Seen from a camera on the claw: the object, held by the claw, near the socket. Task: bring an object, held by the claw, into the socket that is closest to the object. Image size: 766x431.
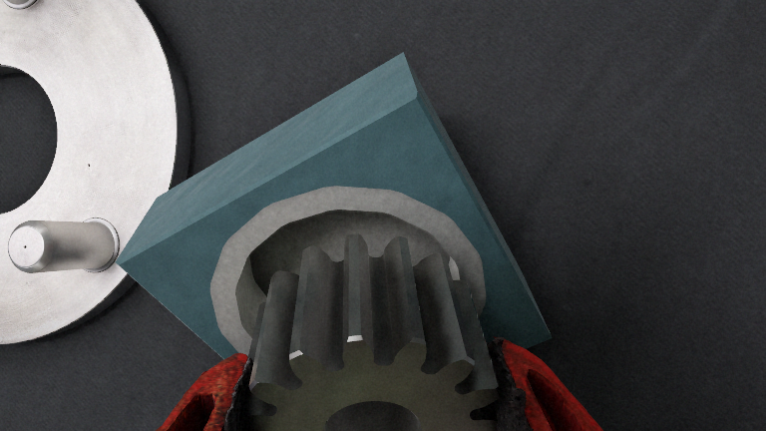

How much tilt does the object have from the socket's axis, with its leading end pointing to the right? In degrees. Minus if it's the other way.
0
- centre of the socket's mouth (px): (350, 305)
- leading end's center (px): (367, 319)
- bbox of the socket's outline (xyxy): [237, 210, 461, 380]
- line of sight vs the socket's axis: 43°
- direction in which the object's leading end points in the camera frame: [-0.06, -0.54, 0.84]
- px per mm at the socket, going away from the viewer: 3.6
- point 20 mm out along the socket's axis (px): (351, 384)
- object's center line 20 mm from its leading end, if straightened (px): (370, 404)
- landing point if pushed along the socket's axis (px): (366, 305)
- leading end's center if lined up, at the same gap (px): (350, 318)
